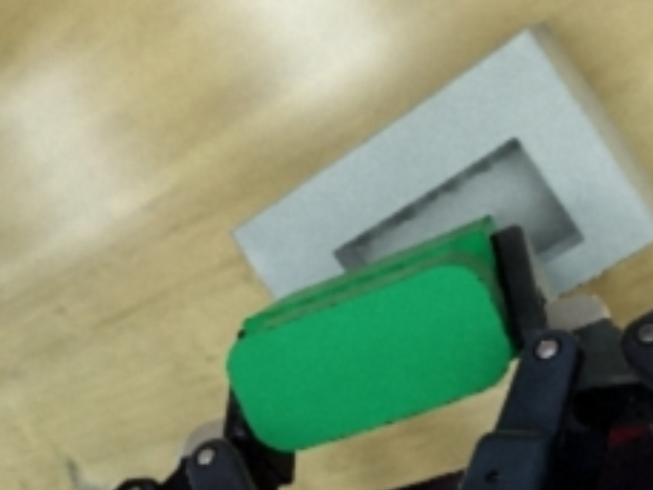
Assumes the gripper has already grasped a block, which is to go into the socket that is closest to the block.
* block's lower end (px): (408, 307)
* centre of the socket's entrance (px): (452, 248)
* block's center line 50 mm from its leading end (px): (370, 354)
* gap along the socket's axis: 8.6 mm
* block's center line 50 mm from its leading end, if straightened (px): (339, 392)
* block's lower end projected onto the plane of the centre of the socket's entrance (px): (417, 295)
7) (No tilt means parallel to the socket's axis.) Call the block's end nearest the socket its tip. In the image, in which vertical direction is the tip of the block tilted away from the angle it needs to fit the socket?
Down
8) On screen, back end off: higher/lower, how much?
Higher, 12°
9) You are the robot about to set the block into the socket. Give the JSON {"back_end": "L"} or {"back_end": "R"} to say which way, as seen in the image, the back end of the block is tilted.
{"back_end": "R"}
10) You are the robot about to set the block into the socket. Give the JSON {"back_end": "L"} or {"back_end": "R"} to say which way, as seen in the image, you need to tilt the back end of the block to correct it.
{"back_end": "L"}
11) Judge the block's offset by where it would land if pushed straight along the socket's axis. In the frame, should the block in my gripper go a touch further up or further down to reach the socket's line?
up
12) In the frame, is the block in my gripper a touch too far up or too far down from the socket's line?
down
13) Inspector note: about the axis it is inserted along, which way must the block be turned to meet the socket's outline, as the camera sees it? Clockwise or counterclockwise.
counterclockwise
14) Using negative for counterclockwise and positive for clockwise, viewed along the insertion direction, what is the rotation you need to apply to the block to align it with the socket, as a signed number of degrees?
-10°
